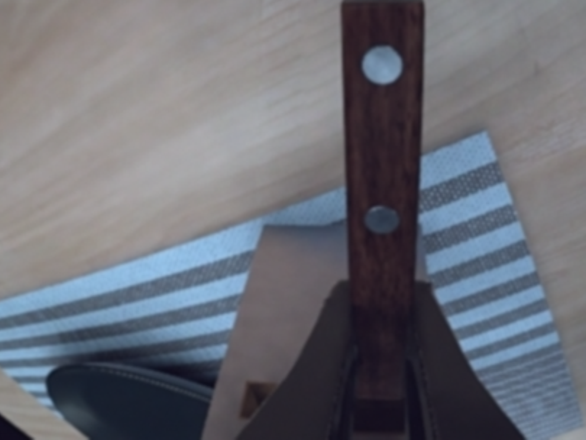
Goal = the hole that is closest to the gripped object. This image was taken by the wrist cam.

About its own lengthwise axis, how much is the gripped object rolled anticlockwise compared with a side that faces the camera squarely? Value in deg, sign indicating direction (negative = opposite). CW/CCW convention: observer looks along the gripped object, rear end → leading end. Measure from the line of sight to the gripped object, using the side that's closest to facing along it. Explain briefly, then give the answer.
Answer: Across its leading end, its midline runs from [353, 383] to [406, 385]
Square to the camera, that would run from [353, 384] to [406, 384]
So it's rolled about 2° clockwise
Final answer: -2
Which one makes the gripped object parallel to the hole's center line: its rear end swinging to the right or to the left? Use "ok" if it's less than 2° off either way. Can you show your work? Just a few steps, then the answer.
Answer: Leading end at [380, 384]
50 mm back along its center line: [382, 254]
If it were straight, that would be at [377, 254]
The difference has a component of 4.7 px to the right
At about 5.2 px/mm, that's 4.7 / 5.2 = 0.9 mm
Its rear end leans asin(0.9 / 50) = 1° that way, so its leading end points to the left
Final answer: ok
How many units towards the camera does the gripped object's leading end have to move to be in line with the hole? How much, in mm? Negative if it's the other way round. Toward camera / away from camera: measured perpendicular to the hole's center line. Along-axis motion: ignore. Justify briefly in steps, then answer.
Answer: Leading end at [380, 384], hole at [380, 405]
Gap along the axis ≈ 7.4 mm
Pushed straight in, it lands at [380, 397]
Its miss has a component of 8.2 px further from the camera
Scale that way ≈ 2.99 px/mm
Offset = 8.2 / 2.99 = 2.7 mm
Final answer: +2.7
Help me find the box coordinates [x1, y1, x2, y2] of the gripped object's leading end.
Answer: [353, 368, 406, 401]
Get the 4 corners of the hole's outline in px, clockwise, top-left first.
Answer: [345, 381], [416, 379], [419, 430], [342, 431]
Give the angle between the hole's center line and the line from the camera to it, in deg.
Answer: 28
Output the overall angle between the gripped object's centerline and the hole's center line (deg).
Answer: 1
